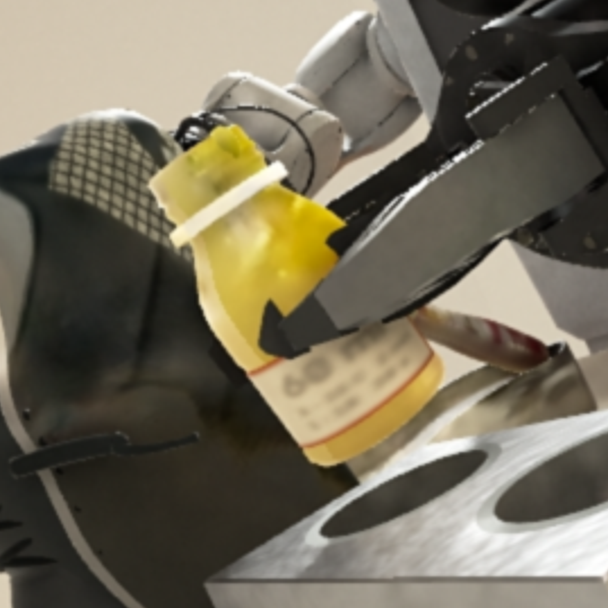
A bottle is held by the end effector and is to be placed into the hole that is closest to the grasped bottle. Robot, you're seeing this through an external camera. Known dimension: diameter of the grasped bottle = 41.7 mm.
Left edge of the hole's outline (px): (319, 532)
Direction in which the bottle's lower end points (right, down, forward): [0.56, 0.81, 0.16]
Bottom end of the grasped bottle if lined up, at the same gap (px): (373, 424)
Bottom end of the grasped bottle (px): (383, 418)
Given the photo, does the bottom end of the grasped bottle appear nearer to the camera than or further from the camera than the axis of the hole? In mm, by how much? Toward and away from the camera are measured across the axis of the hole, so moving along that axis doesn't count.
Can't tell exactly from this view: probably between 3 mm nearer and 9 mm further. I'd look again from closer, or from another side.
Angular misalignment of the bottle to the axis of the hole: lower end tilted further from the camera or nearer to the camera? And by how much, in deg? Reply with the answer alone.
Further, 6°
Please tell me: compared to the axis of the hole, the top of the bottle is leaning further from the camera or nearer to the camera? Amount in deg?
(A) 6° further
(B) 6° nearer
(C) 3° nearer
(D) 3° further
B
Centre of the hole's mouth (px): (404, 491)
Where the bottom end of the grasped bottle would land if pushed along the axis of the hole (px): (413, 486)
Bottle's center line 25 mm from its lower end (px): (326, 339)
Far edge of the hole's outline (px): (397, 475)
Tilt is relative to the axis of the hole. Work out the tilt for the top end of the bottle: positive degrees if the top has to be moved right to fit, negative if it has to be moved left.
+11°
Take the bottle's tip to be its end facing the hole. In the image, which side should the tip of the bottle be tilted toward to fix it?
Left
